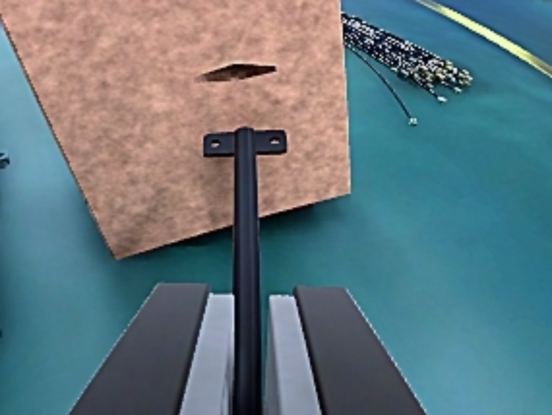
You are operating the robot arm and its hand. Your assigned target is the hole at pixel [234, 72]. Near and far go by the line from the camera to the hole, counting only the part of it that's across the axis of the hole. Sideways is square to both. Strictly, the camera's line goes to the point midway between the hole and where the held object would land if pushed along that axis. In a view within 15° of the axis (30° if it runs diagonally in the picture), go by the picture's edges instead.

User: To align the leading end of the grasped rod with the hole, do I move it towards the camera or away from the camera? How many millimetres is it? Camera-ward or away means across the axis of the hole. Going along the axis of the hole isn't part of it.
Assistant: Towards, 9.7 mm
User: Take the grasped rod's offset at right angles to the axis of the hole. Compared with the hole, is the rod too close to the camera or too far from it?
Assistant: Too far
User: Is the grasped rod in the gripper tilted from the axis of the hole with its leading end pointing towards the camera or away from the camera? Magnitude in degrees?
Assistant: Towards, 1.5 deg
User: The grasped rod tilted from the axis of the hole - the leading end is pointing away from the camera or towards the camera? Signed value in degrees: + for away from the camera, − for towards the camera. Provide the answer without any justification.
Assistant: -1.5
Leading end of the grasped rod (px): (244, 132)
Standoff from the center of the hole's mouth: 9.2 mm
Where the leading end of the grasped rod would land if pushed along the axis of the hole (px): (234, 113)
